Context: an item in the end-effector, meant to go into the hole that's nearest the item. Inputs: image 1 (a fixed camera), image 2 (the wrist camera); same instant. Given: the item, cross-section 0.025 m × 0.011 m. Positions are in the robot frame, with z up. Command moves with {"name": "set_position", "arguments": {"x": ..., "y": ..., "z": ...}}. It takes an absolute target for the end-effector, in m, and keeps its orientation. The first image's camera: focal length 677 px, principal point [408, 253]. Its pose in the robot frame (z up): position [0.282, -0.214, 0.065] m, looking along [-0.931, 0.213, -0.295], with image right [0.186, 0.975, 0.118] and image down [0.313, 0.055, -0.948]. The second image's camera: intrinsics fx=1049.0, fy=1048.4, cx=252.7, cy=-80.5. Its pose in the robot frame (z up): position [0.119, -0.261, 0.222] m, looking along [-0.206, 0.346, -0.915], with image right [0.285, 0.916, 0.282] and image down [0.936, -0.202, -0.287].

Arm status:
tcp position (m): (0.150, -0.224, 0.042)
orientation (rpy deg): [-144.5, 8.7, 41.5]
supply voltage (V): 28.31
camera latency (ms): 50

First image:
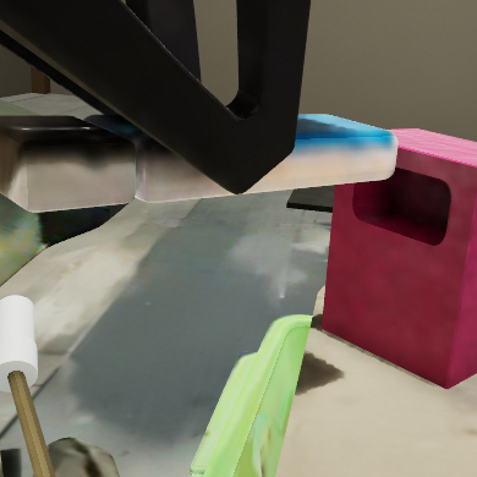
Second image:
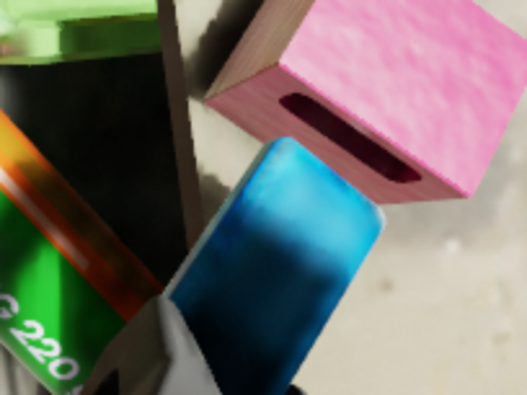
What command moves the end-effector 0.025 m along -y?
{"name": "set_position", "arguments": {"x": 0.150, "y": -0.249, "z": 0.042}}
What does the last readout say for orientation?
[-144.5, 8.7, 41.5]
